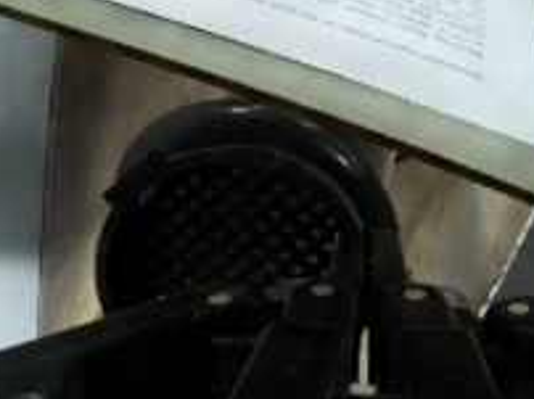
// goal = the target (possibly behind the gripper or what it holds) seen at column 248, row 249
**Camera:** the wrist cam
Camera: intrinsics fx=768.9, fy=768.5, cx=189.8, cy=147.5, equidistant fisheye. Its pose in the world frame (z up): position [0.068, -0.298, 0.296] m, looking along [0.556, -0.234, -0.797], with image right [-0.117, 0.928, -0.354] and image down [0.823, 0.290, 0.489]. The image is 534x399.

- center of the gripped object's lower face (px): x=245, y=260
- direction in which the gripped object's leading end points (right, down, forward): [0.35, -0.27, 0.90]
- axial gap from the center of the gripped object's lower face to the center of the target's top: 12 mm
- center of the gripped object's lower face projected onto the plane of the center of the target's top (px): x=258, y=233
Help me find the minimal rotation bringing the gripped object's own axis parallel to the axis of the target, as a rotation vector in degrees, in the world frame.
[-2, 13, 0]
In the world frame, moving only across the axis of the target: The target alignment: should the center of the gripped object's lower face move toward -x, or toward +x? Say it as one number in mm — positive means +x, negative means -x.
6
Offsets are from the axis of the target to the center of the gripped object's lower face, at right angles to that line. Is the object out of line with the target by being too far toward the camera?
Yes
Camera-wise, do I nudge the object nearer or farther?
farther
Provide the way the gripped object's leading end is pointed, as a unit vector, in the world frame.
[0.23, 0.03, -0.97]
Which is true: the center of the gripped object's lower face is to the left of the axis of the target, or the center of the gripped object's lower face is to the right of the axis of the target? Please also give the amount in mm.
right, 1 mm
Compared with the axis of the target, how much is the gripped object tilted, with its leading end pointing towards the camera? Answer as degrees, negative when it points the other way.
-12.8
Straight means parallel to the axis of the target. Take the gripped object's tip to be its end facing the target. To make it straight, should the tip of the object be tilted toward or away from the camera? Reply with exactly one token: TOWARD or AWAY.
TOWARD
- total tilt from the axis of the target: 13.5°
